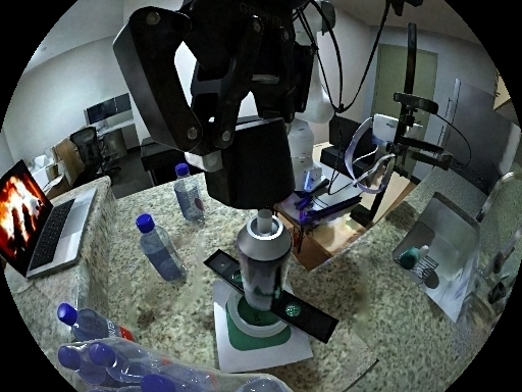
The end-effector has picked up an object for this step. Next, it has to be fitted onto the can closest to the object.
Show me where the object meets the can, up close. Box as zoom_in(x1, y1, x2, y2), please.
zoom_in(200, 130, 320, 250)
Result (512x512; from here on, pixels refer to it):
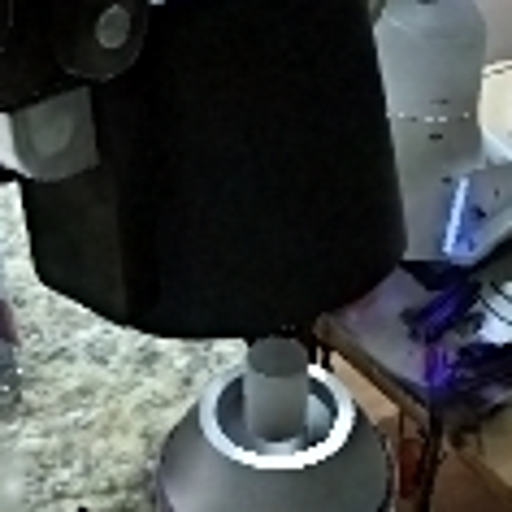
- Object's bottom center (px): (257, 260)
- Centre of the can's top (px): (277, 355)
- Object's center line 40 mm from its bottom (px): (201, 28)
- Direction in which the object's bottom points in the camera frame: [0.21, 0.88, 0.43]
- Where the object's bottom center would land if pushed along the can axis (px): (257, 345)
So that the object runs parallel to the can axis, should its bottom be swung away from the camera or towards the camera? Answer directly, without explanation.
Away
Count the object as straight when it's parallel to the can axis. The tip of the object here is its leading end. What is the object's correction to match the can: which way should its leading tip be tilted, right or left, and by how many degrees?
Left, 12.1 degrees
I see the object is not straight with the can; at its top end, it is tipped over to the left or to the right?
It is tipped to the left.
